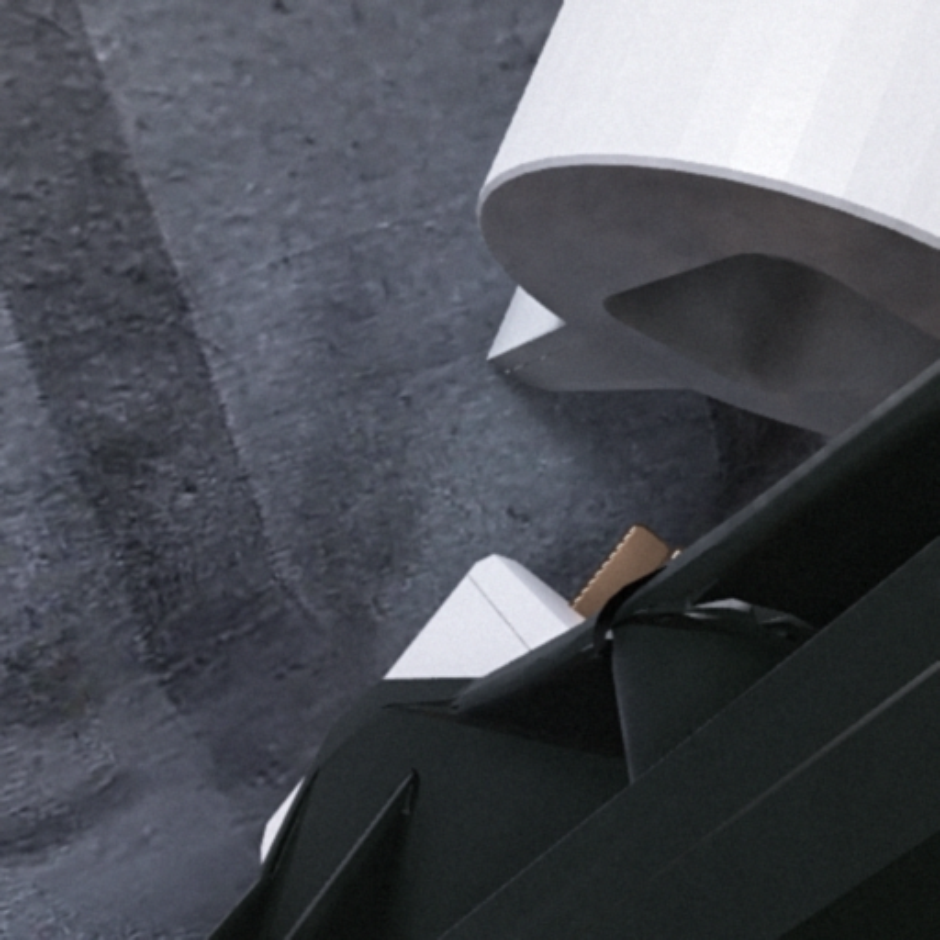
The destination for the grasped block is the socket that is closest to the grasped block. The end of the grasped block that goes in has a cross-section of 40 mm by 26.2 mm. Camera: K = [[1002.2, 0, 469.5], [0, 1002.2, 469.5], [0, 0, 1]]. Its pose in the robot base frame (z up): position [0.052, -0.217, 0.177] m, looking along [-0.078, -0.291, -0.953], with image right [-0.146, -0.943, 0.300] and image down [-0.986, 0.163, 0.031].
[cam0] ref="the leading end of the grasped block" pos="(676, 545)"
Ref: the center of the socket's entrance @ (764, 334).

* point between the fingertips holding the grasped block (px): (492, 736)
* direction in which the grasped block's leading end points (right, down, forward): [0.63, -0.78, 0.01]
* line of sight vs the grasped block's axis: 85°
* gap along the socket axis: 26.0 mm
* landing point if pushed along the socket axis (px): (755, 348)
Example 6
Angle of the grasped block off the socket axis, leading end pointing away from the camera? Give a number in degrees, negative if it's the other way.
-1
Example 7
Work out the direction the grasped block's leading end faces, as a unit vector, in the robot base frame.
[0.68, -0.72, 0.15]
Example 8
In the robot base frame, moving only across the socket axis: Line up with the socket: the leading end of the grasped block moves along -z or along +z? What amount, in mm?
5.2 mm +z
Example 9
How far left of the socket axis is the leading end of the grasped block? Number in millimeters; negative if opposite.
0.3
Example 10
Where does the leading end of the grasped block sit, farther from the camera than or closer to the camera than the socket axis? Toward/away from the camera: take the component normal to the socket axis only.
farther
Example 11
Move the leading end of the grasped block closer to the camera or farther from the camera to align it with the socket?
closer
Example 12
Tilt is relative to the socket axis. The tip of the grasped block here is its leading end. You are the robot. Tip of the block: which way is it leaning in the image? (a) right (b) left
a
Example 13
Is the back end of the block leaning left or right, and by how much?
Left, 16°
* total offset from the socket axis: 5.7 mm
